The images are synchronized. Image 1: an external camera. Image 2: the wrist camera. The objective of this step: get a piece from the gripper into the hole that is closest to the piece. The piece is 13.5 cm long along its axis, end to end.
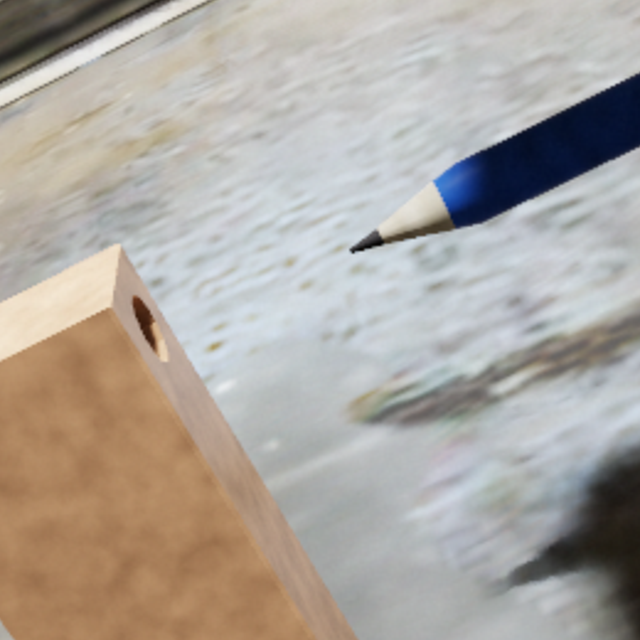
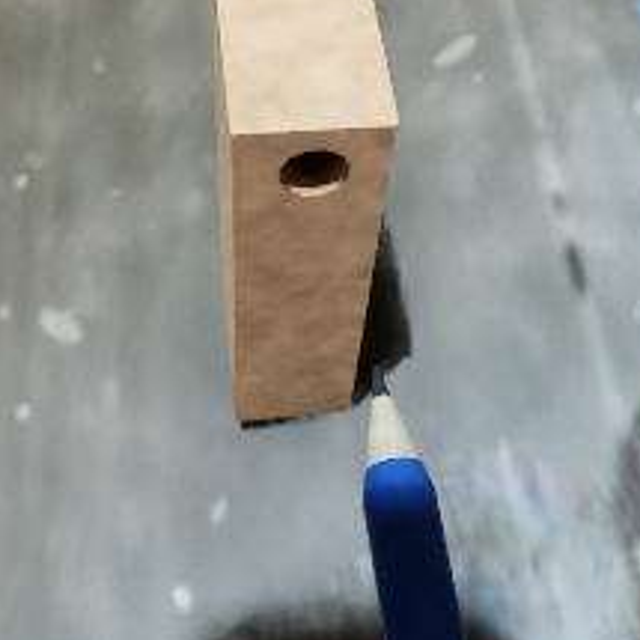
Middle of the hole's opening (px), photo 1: (150, 328)
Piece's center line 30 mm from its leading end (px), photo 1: (588, 135)
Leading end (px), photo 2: (375, 367)
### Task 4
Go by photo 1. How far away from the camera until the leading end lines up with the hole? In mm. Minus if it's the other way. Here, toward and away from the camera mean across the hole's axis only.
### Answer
-5.1
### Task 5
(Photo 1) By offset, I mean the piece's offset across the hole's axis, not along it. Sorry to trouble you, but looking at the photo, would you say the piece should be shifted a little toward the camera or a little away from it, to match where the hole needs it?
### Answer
toward
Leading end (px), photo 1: (350, 251)
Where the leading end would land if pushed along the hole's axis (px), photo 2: (345, 192)
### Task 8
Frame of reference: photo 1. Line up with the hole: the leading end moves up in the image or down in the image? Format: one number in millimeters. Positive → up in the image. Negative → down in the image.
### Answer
2.2
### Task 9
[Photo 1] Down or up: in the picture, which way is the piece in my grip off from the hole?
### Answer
down
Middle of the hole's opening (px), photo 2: (314, 173)
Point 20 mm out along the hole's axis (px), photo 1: (305, 251)
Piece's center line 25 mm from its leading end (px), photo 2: (416, 594)
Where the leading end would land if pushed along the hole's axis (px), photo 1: (167, 341)
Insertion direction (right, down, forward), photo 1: [-0.89, 0.44, 0.14]
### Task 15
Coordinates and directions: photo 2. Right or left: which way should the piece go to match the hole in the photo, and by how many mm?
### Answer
Left, 3.3 mm
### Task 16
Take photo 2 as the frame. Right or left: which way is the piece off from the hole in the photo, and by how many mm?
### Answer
Right, 3.3 mm
